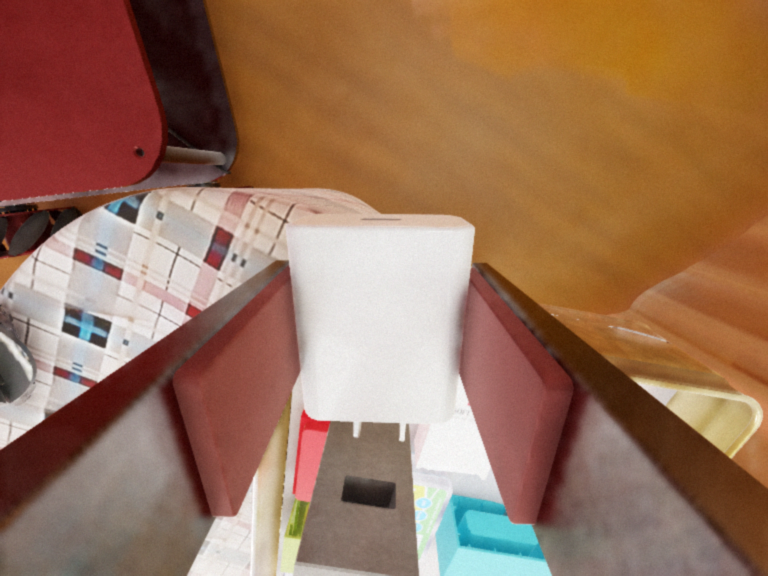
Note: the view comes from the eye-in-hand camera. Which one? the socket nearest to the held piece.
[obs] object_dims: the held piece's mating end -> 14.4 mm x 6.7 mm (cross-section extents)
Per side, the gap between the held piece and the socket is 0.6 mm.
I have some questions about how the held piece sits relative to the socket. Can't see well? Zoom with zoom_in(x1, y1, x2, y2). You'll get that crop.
zoom_in(210, 210, 520, 520)
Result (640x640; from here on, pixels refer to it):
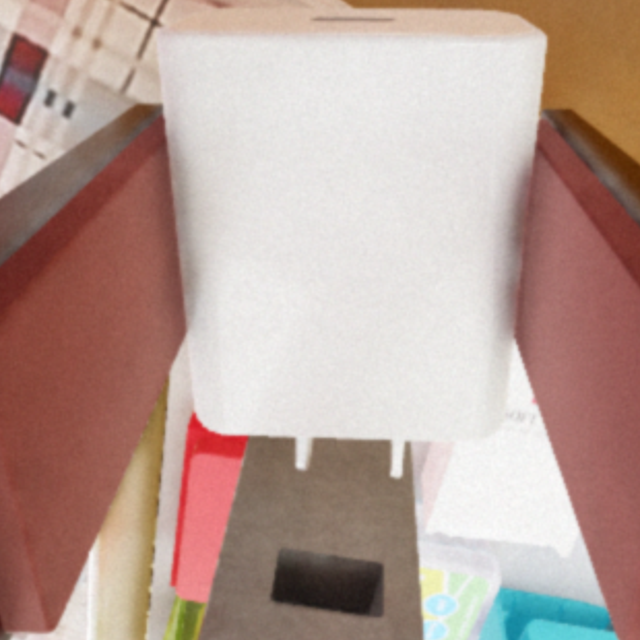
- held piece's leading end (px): (350, 465)
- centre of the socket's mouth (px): (329, 581)
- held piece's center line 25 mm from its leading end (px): (350, 310)
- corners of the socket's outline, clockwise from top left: (278, 546), (383, 563), (383, 618), (270, 601)
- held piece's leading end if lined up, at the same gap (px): (350, 494)
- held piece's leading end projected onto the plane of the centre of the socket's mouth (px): (329, 550)
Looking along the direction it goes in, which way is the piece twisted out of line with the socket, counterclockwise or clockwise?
It's twisted 3° clockwise out of line.
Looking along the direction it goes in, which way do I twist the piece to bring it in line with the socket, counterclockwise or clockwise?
Twist it 3° counterclockwise.
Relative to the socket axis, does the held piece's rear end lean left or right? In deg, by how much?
10° left
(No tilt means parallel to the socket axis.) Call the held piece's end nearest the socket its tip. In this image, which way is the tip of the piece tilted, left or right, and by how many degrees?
Right, 10 degrees
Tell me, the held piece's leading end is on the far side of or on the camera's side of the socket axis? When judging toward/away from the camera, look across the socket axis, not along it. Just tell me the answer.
far side
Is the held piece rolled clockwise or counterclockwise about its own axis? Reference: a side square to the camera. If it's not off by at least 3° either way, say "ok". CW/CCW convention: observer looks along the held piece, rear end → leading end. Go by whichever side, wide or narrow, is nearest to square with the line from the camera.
clockwise
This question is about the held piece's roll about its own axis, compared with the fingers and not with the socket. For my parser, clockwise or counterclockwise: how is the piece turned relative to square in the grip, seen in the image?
clockwise
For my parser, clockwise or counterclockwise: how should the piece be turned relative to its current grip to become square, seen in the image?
counterclockwise
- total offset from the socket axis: 4.6 mm
